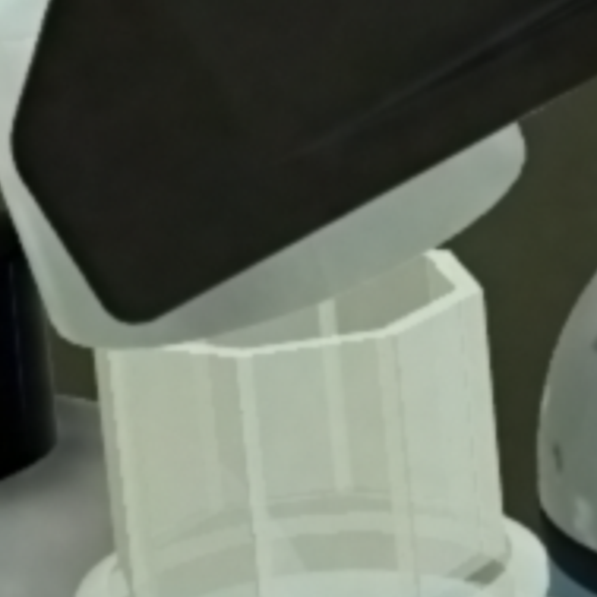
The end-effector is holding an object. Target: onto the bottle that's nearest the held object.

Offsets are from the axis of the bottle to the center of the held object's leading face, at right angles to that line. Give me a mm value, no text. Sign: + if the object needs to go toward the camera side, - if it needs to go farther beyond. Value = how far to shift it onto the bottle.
-3
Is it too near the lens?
Yes
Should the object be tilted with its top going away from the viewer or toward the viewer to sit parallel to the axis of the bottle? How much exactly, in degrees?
2° away
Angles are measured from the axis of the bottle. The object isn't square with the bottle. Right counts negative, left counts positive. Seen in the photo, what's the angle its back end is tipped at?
15°
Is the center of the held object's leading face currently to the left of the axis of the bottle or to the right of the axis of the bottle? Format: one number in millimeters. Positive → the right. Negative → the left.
1
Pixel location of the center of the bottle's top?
(282, 295)
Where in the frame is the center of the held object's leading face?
(289, 234)
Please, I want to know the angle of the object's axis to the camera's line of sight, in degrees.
73
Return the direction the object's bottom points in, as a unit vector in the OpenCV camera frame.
[0.35, 0.92, 0.20]
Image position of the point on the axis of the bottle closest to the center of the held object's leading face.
(275, 224)
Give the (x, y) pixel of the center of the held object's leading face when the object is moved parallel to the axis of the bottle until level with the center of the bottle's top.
(296, 306)
